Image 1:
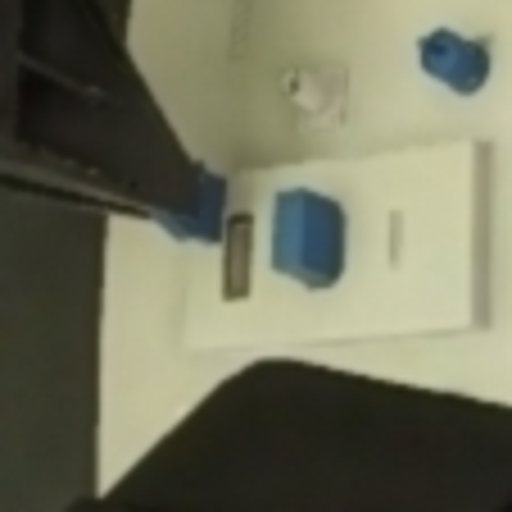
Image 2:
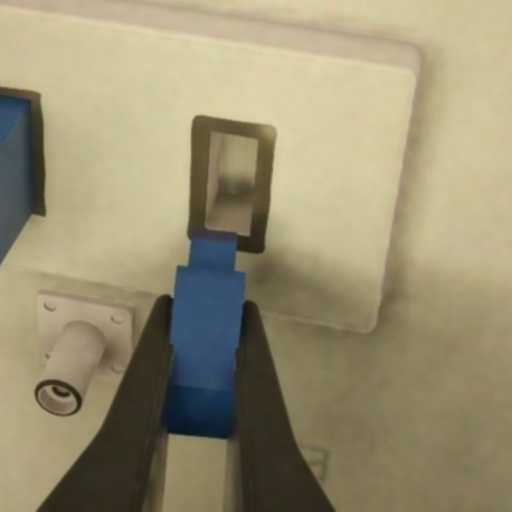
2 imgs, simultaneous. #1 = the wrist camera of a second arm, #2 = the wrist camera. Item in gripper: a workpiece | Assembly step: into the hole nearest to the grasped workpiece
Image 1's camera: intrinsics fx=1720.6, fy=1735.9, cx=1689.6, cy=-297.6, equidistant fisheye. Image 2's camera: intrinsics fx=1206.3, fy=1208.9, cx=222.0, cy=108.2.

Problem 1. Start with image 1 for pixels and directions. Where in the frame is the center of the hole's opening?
(237, 256)
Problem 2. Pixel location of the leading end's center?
(218, 212)
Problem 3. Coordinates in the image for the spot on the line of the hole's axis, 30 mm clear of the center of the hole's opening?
(164, 226)
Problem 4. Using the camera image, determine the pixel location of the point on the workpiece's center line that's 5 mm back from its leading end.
(204, 207)
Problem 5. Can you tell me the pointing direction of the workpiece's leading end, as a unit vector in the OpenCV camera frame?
[0.17, 0.47, 0.86]
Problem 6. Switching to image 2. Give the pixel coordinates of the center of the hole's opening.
(229, 187)
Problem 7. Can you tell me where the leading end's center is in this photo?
(210, 276)
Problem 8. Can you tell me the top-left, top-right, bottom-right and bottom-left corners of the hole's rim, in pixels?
(208, 130), (258, 138), (250, 241), (202, 232)
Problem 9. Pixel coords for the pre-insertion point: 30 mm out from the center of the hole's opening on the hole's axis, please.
(183, 324)
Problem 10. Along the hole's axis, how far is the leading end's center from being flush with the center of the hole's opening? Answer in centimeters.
0.95 cm
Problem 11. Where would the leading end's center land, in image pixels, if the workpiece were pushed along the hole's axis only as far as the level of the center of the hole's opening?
(223, 236)
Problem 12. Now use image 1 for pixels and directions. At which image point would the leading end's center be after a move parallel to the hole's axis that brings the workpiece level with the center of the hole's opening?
(240, 222)
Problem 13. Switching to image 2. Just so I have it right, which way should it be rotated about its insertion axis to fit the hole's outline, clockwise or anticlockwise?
Anticlockwise
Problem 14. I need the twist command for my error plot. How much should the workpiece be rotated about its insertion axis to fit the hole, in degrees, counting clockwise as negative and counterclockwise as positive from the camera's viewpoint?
2°
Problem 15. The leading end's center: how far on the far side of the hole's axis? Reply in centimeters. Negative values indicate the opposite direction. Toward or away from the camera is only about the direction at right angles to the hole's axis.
0.97
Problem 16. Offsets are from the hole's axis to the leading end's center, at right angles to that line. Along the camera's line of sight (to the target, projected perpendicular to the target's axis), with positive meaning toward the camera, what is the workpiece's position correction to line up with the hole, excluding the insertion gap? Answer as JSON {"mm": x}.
{"mm": 9.7}
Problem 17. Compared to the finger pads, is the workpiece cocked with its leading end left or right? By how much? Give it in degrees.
right, 1°
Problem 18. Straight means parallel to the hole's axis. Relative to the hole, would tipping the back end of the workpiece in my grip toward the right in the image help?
No
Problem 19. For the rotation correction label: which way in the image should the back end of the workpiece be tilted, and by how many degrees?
Left, 9°
